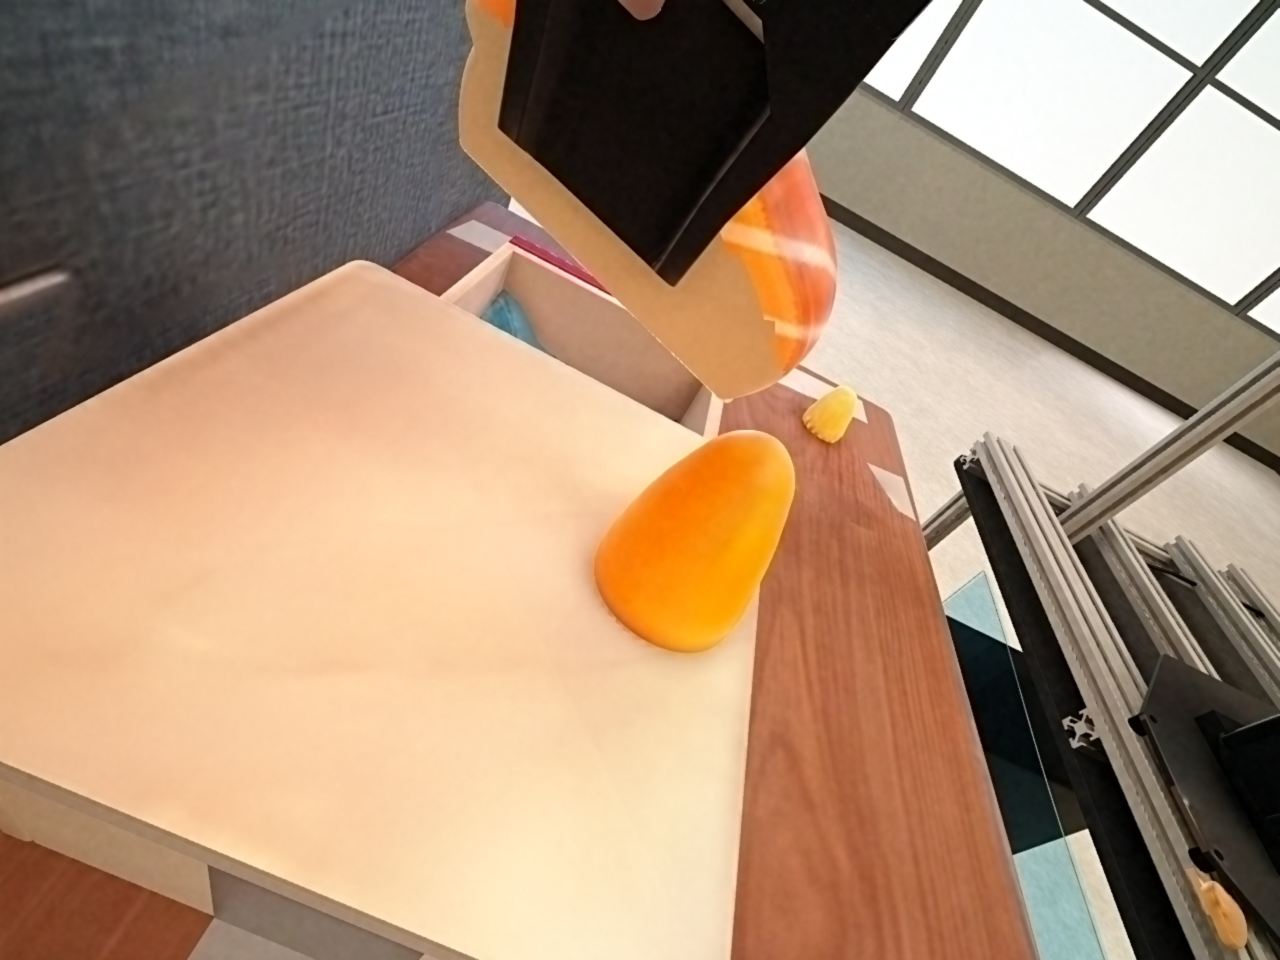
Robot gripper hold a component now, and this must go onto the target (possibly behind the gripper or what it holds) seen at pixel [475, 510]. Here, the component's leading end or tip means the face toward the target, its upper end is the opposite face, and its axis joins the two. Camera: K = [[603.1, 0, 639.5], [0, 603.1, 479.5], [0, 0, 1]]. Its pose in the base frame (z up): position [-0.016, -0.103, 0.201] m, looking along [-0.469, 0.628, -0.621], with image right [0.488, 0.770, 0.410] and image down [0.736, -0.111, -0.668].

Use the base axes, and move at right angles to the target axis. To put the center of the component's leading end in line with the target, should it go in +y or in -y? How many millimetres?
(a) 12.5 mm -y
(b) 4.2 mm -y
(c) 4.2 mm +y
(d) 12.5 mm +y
b

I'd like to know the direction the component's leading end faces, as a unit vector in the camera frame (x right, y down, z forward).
[-0.63, 0.42, 0.66]

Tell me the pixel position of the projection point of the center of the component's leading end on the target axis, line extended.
(585, 219)

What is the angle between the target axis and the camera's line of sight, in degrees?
42 deg

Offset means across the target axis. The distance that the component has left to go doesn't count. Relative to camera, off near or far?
Near

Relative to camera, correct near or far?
Far

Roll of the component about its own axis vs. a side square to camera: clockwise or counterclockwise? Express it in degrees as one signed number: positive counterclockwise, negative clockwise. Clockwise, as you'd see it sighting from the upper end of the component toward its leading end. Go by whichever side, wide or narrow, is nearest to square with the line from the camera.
+2

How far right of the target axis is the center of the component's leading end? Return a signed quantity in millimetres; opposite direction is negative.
+7.7

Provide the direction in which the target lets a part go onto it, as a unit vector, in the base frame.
[0.00, 0.00, -1.00]

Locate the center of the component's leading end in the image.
(630, 249)

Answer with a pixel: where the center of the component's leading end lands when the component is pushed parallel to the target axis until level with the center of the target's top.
(505, 532)

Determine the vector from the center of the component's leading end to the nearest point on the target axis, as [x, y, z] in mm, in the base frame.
[-7.1, -4.2, 0.0]

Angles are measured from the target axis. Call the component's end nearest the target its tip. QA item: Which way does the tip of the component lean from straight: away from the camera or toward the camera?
The tip leans 10° away from the camera.

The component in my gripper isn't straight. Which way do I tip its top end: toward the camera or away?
Away from the camera.

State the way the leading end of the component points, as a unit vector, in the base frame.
[-0.31, -0.12, -0.94]

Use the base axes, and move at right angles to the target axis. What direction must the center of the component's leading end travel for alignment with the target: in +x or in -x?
-x

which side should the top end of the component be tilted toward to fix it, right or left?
left

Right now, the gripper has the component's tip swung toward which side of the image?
Left

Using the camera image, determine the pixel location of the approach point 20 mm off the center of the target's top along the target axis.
(499, 447)

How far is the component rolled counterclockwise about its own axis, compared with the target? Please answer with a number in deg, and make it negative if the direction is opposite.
-1
